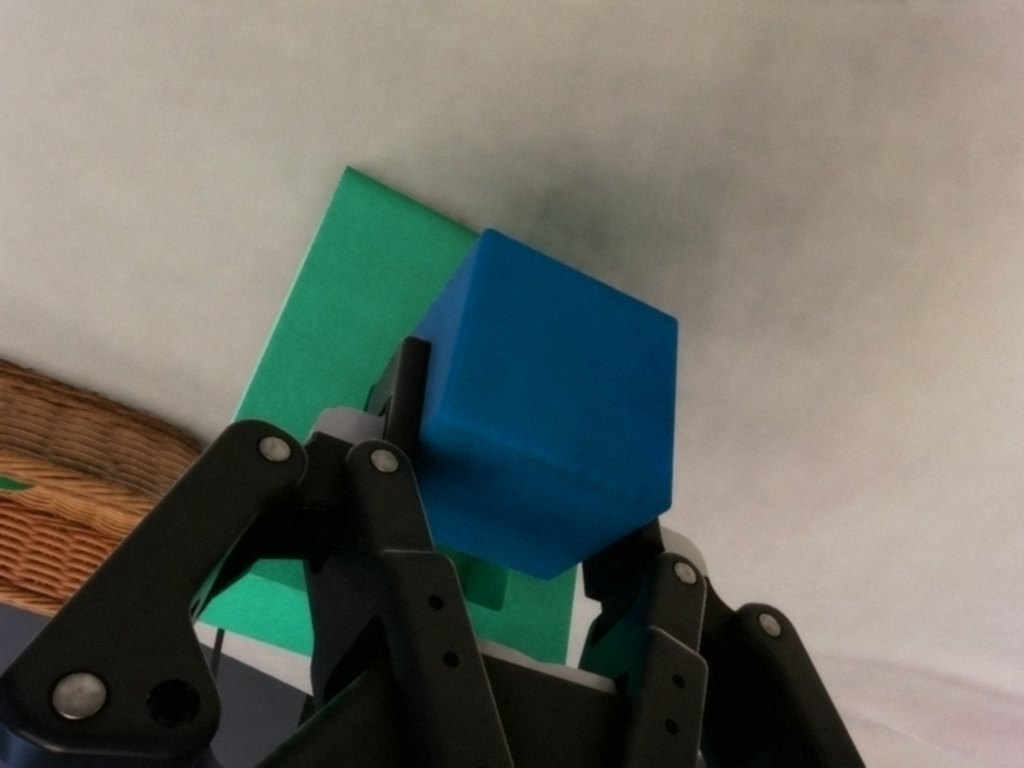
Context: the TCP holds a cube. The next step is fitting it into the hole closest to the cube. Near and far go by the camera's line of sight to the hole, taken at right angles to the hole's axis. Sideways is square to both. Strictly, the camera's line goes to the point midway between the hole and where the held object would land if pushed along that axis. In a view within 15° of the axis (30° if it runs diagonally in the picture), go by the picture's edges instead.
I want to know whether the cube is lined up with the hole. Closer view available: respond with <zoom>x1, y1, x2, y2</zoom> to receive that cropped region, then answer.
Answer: <zoom>170, 230, 660, 720</zoom>
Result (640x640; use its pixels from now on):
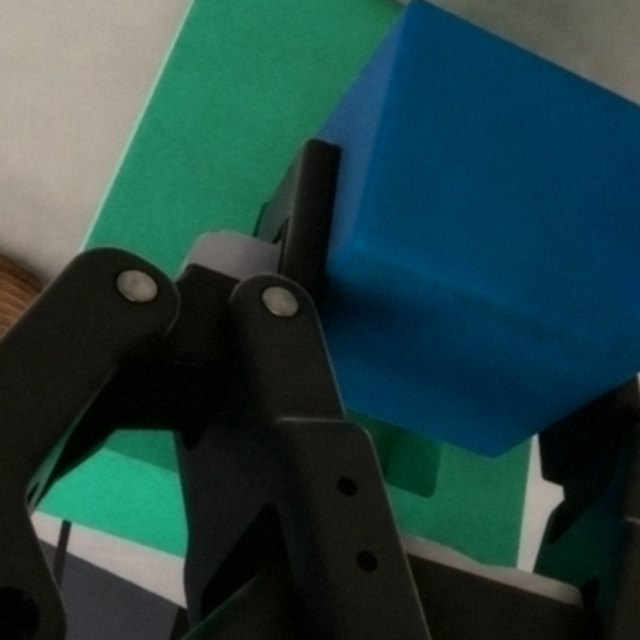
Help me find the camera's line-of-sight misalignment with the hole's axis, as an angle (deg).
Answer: 33 deg
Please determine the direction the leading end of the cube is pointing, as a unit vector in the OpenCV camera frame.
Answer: [-0.46, 0.47, 0.76]
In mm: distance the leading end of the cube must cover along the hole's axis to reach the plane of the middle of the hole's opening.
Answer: 32.3 mm
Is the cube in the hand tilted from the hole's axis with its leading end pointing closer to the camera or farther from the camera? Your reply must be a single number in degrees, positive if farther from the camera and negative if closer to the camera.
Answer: +1
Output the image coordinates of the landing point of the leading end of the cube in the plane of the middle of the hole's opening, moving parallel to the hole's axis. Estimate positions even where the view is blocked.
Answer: (329, 361)
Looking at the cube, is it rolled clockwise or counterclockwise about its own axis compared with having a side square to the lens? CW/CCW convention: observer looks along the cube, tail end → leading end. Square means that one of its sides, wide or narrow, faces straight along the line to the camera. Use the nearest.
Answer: Counterclockwise
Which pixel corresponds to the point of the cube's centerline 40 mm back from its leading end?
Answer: (501, 199)
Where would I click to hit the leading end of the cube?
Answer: (396, 299)
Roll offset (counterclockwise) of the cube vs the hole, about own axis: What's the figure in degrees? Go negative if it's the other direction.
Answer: +1
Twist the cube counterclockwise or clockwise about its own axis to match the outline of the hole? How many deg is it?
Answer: Clockwise, 1 deg
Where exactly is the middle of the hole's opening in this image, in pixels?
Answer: (345, 344)
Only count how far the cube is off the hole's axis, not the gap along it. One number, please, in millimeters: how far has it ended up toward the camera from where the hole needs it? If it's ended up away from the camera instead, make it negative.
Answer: +5.8 mm
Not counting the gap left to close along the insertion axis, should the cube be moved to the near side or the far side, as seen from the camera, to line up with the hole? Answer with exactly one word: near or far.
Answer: far
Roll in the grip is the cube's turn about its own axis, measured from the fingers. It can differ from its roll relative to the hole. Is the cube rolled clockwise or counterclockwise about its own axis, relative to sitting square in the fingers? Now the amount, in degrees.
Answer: 0 deg
